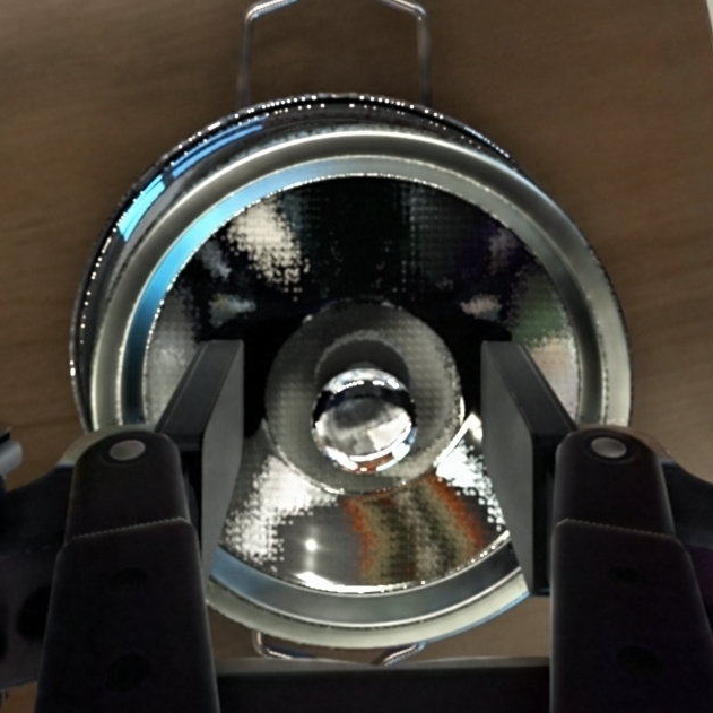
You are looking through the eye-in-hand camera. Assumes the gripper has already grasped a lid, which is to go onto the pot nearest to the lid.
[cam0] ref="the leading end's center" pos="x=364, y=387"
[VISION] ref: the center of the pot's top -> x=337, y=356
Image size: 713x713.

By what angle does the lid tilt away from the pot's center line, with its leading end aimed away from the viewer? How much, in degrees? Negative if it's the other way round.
1
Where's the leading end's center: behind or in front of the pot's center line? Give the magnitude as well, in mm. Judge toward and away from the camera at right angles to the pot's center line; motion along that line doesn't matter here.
5 mm behind
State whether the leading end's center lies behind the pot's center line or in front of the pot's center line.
Behind
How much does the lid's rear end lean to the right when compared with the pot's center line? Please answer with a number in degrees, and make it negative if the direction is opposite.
-1
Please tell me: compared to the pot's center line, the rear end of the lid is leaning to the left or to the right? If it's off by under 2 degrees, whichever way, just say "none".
none
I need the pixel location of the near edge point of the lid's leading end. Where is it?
x=360, y=162
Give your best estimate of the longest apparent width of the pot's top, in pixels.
531
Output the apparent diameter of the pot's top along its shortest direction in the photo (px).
505
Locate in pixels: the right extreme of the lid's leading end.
x=590, y=381
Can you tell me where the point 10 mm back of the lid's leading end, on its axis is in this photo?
x=364, y=416
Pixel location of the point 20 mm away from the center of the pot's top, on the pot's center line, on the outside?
x=336, y=416
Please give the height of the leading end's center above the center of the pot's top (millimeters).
1
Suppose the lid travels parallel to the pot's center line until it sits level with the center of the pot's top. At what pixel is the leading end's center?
x=363, y=383
